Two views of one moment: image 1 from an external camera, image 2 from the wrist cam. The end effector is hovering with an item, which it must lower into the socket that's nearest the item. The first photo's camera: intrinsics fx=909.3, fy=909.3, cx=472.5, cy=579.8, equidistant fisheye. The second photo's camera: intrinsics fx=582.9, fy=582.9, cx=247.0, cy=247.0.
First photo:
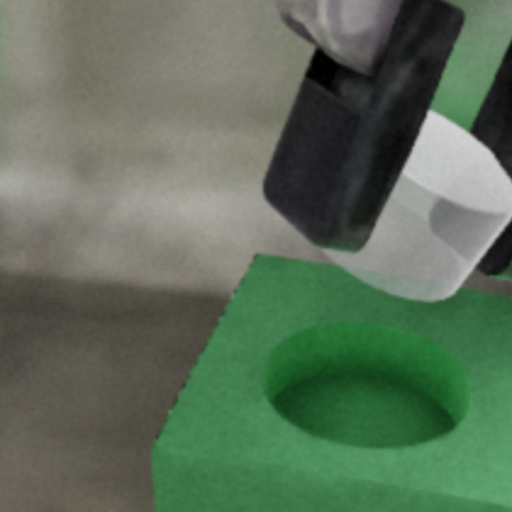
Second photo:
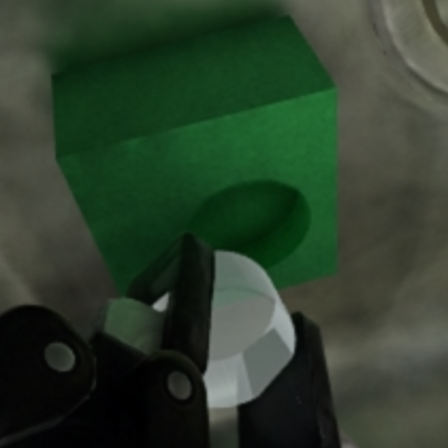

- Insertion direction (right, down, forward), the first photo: [-0.18, 0.66, 0.73]
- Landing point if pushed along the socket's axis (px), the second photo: [198, 251]
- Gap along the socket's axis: 18.6 mm
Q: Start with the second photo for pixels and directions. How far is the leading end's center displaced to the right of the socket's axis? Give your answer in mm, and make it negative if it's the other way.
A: -13.4
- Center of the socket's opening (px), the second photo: [247, 231]
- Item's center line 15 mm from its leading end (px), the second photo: [224, 344]
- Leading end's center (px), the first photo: [380, 236]
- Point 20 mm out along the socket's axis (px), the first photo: [383, 269]
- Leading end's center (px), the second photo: [213, 308]
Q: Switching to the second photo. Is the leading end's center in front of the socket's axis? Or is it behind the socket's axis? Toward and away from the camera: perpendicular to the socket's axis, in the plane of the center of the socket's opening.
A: Behind
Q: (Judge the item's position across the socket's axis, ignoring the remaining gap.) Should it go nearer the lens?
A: Yes
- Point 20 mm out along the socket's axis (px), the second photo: [269, 292]
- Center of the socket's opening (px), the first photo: [367, 379]
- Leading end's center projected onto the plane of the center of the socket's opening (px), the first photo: [367, 333]
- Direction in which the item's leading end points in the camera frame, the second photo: [-0.21, -0.41, 0.89]
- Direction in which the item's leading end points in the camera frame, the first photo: [-0.54, 0.53, 0.65]
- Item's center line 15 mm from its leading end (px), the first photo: [429, 164]
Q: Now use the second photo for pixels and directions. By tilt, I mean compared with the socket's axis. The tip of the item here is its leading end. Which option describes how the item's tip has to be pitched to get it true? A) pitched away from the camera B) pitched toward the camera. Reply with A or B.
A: B
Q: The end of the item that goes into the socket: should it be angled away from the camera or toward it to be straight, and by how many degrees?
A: Toward the camera, 22°
